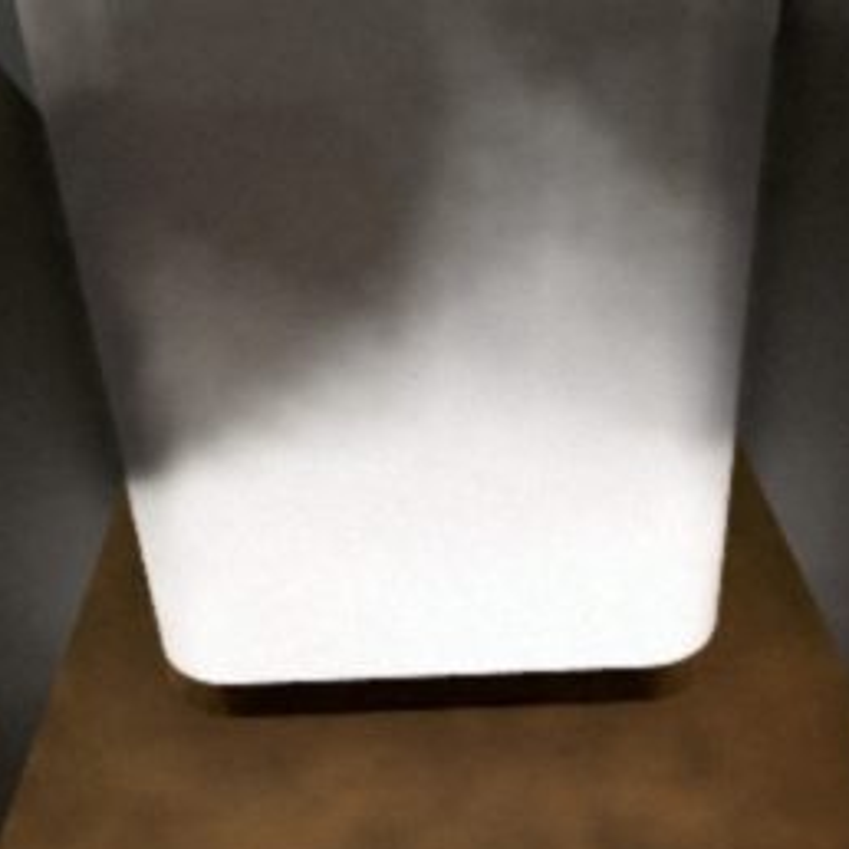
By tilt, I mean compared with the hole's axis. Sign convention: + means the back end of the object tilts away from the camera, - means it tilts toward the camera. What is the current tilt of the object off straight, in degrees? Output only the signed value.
+7.8

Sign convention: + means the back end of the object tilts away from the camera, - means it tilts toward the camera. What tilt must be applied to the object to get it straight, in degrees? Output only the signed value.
-7.8

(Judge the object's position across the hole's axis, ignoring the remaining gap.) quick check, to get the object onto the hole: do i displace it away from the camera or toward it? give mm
away from the camera, 3 mm

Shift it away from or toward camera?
Away

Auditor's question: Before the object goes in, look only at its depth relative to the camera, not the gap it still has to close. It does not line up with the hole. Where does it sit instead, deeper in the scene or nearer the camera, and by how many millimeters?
Nearer the camera, 3 mm
